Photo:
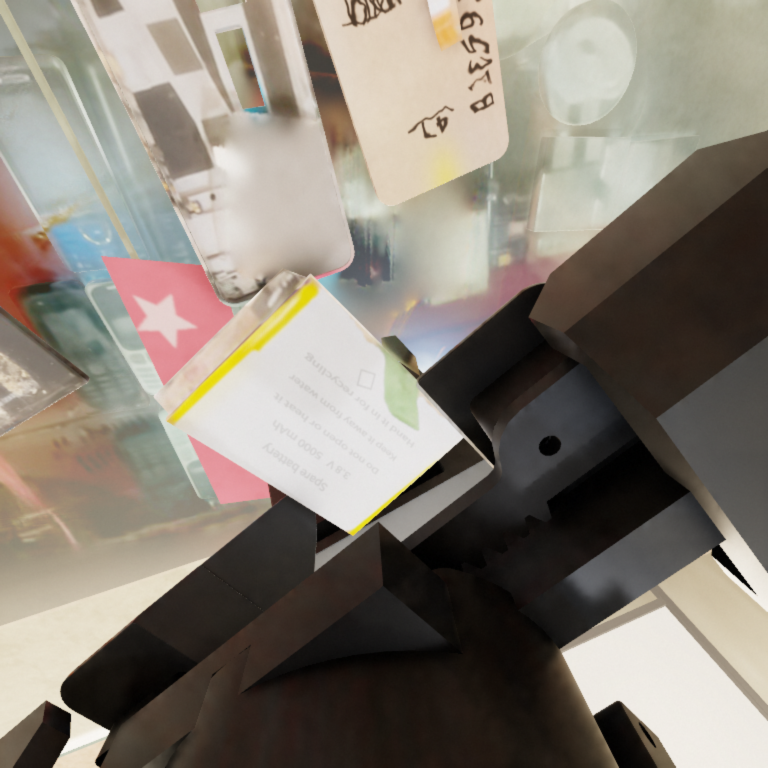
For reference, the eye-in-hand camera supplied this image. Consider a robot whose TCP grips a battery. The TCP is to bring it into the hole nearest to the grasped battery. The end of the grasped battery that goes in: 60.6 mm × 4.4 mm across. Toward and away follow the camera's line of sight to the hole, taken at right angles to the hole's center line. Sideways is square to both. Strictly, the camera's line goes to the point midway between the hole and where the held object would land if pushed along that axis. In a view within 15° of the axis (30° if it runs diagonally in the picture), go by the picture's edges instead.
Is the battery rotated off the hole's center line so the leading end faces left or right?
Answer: right
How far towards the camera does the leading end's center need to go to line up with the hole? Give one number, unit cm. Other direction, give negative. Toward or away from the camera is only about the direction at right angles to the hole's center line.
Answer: -1.46
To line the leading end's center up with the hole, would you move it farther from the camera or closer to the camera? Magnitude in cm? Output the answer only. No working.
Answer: farther, 1.46 cm
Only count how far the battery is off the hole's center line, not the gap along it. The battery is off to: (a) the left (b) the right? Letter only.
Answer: b
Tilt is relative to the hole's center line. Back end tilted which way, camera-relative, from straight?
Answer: Away from the camera.
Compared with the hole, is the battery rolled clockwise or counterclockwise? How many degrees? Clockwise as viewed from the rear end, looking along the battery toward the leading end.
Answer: clockwise, 1 degree
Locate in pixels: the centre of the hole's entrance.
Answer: (376, 500)
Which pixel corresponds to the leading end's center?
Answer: (408, 483)
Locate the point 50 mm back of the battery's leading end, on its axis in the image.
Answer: (316, 411)
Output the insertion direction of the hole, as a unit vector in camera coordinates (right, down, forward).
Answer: [0.33, 0.72, 0.62]
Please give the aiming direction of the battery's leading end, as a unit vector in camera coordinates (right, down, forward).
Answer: [0.63, 0.59, 0.50]
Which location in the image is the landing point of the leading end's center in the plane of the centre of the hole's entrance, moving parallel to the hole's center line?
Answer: (420, 506)
